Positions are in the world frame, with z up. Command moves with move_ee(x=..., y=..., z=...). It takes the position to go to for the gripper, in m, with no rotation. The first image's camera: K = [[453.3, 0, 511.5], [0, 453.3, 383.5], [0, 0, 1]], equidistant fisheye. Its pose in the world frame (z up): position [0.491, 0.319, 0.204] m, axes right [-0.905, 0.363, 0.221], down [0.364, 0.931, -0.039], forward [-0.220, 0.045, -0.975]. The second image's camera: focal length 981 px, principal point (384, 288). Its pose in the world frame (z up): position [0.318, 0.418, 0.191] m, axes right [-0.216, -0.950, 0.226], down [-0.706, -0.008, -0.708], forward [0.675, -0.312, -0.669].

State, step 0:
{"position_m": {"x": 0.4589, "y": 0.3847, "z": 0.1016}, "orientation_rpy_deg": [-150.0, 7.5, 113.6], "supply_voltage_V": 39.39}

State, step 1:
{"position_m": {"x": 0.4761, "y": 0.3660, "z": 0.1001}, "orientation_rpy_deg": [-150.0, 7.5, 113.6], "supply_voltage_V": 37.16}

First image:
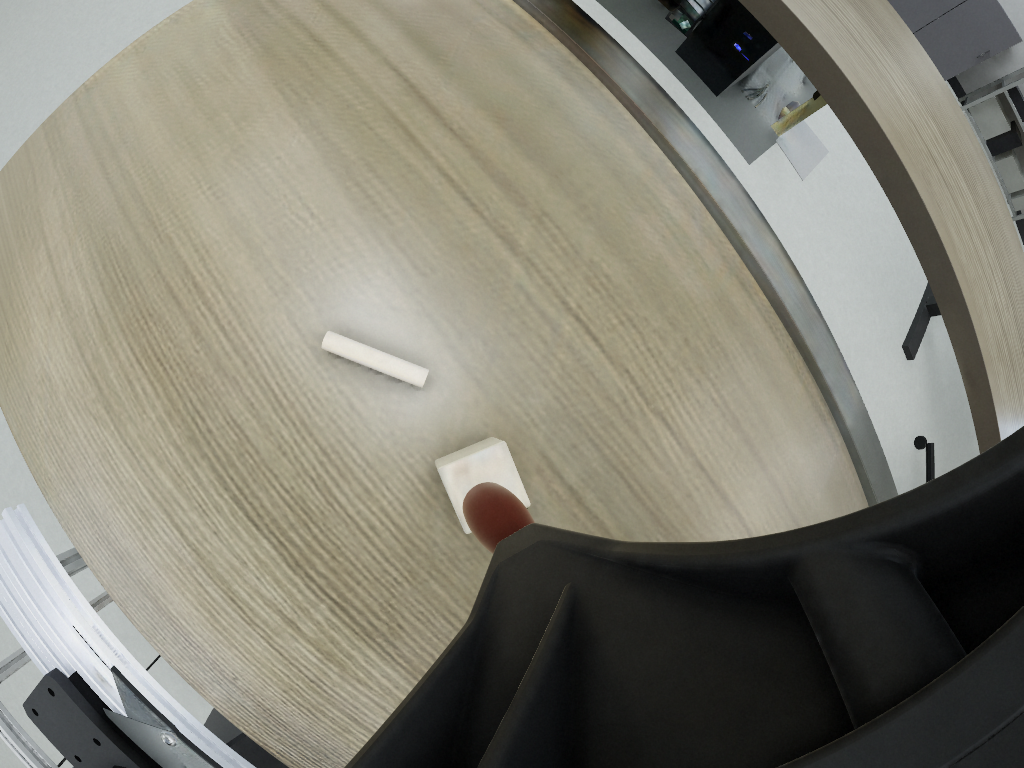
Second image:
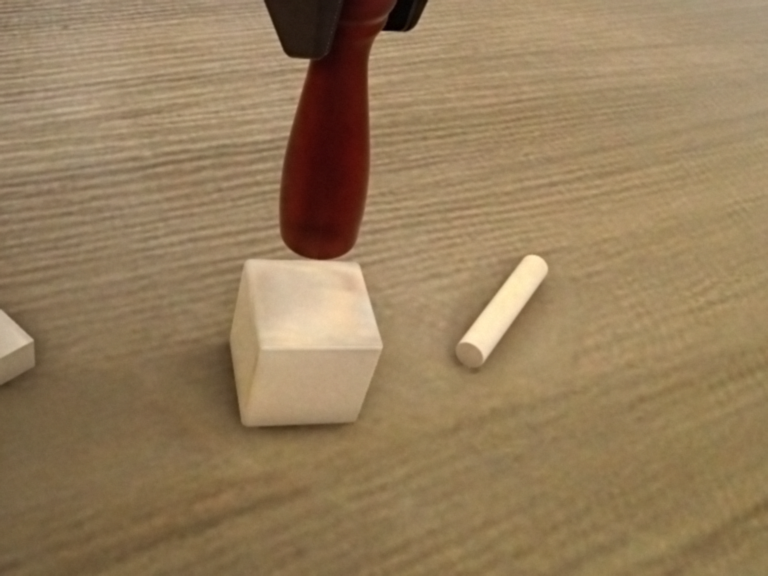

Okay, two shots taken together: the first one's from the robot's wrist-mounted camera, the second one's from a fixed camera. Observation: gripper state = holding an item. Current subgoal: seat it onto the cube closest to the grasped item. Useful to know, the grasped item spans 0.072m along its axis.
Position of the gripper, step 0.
{"x": 0.4589, "y": 0.3847, "z": 0.1016}

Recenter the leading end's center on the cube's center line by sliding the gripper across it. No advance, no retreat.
move_ee(x=0.4726, y=0.3647, z=0.1001)

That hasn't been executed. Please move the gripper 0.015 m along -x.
move_ee(x=0.4611, y=0.3660, z=0.1001)
